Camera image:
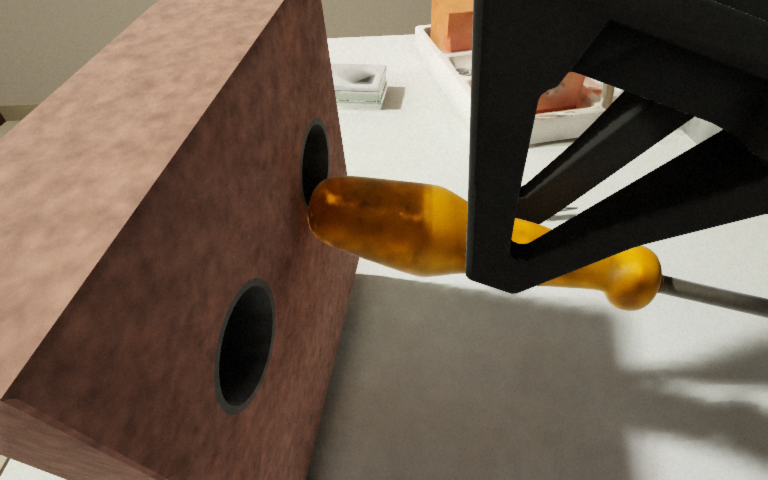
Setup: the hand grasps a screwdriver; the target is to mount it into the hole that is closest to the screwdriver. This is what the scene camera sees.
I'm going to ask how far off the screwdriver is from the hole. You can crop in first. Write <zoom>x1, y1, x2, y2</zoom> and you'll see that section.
<zoom>220, 50, 500, 330</zoom>
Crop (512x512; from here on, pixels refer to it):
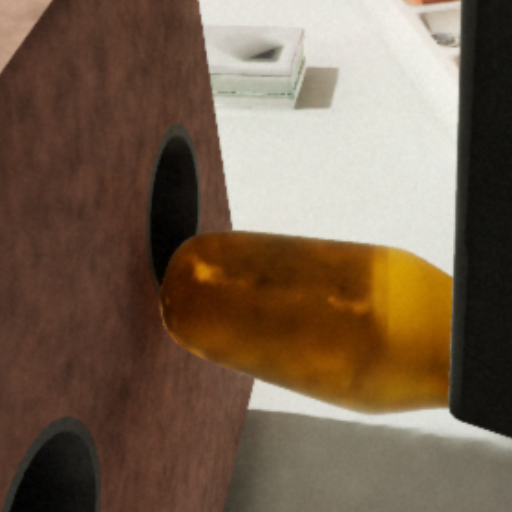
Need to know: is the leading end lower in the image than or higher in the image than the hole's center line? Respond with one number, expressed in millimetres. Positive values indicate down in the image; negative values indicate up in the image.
10.5
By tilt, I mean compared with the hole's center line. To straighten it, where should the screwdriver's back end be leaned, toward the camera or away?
It should be leaned toward the camera.
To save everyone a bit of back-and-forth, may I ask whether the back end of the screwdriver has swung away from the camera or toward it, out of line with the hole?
Away
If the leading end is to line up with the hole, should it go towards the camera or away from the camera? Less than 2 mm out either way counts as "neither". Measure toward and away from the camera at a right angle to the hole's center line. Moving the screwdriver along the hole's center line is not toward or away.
Away
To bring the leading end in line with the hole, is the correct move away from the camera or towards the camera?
Away
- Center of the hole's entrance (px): x=176, y=216
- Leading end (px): x=167, y=282
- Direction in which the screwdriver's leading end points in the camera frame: [-0.97, -0.22, 0.06]
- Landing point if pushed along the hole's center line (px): x=156, y=281
